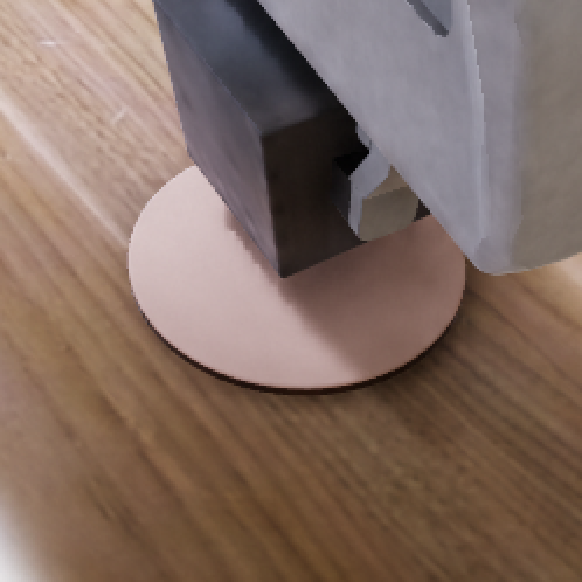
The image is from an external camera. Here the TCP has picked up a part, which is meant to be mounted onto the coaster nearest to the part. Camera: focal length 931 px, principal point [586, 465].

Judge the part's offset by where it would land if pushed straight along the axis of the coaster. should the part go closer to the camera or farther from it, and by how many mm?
closer to the camera, 13.7 mm
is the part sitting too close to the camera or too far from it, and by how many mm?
too far from the camera, 13.7 mm
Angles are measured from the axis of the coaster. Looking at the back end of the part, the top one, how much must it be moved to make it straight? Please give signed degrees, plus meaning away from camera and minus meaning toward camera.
+3.6°
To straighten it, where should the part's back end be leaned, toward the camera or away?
It should be leaned away from the camera.
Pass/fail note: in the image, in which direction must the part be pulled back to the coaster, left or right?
Left
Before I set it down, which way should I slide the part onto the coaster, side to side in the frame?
Left
